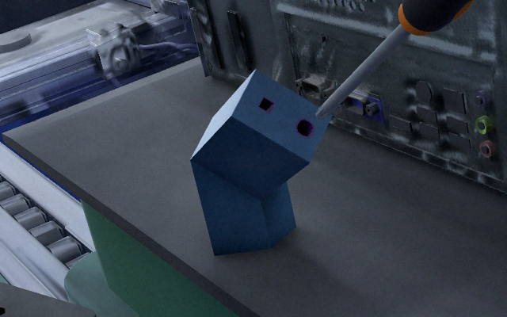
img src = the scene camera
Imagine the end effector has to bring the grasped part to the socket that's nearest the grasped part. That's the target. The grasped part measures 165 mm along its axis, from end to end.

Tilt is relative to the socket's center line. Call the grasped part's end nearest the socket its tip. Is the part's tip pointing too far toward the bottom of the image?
Yes
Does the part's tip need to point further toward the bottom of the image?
No
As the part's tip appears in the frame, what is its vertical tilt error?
Tip tilted down
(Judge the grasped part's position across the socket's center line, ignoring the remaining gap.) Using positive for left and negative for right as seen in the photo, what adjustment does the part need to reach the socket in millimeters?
+0.6 mm
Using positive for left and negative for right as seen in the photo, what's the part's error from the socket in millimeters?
-0.6 mm
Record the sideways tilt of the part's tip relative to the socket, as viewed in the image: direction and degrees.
Right, 2°
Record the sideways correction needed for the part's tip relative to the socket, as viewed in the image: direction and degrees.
Left, 2°
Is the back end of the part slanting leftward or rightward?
It slants leftward.
